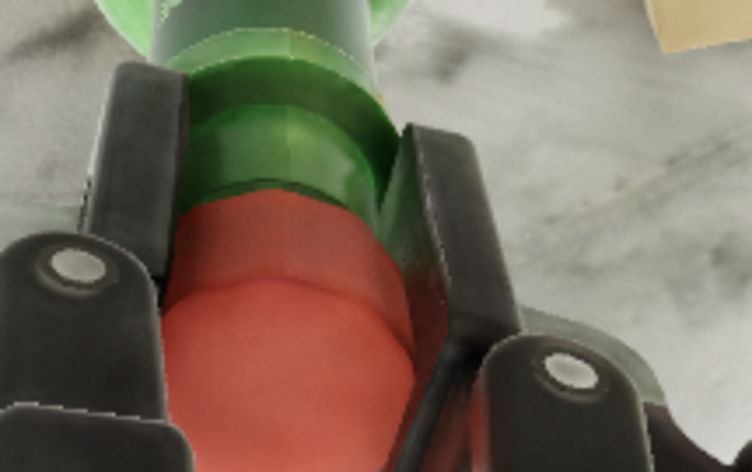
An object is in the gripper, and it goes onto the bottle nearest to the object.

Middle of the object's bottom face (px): [268, 308]
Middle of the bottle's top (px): [265, 276]
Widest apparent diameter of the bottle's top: 227 px
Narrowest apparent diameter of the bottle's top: 187 px
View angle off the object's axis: 31°
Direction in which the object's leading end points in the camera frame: [0.01, -0.45, 0.89]
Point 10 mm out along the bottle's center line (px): [266, 343]
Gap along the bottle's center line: 4.3 mm
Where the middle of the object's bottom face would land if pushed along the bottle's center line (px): [267, 280]
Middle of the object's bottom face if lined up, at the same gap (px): [265, 304]
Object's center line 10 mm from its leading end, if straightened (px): [269, 378]

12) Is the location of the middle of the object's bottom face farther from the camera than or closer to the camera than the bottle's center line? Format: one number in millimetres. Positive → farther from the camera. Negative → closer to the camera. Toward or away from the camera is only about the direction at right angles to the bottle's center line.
0.4

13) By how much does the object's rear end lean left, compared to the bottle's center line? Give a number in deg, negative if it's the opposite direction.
-1

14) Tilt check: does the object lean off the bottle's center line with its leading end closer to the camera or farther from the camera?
Farther

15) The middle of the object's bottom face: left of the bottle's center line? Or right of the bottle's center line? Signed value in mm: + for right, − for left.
0.2

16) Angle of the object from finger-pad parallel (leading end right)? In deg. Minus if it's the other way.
0
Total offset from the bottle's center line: 0.5 mm
